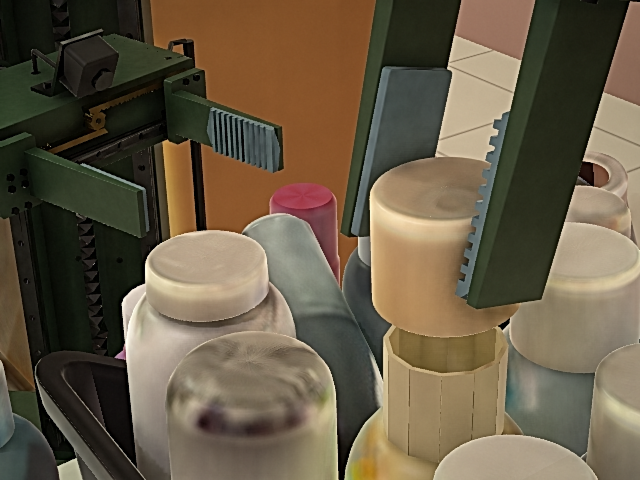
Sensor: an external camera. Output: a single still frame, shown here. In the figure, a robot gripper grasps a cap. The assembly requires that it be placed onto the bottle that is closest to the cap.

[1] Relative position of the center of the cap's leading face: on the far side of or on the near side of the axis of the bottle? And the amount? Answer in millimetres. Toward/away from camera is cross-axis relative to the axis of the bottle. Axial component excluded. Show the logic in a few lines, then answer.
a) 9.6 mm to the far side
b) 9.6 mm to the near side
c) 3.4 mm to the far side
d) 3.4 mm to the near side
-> Lower end at [446, 296], bottle at [445, 341]
Gap along the axis ≈ 16.2 mm
Pushed straight on, it lands at [445, 347]
Its miss has a component of 6.7 px to the near side
Scale that way ≈ 2.0 px/mm
Offset = 6.7 / 2.0 = 3.4 mm
Final answer: d
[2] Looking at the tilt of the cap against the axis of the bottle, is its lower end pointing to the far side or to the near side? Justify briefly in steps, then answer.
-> If it were straight, the cap would be seen about 59° from end-on
It's seen about 58° from end-on
Its rear end leans 59 - 58 = 1° to the near side, so its lower end points to the far side
Final answer: Far side
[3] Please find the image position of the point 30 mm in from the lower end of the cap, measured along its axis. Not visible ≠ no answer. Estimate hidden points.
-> [444, 195]
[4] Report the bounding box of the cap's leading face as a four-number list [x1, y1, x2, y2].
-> [372, 258, 521, 338]
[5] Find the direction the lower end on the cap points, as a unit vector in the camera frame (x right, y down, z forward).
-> [0.07, 0.87, 0.49]
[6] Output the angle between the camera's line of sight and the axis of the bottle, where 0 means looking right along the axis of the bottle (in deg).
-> 57°
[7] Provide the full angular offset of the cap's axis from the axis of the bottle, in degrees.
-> 3°
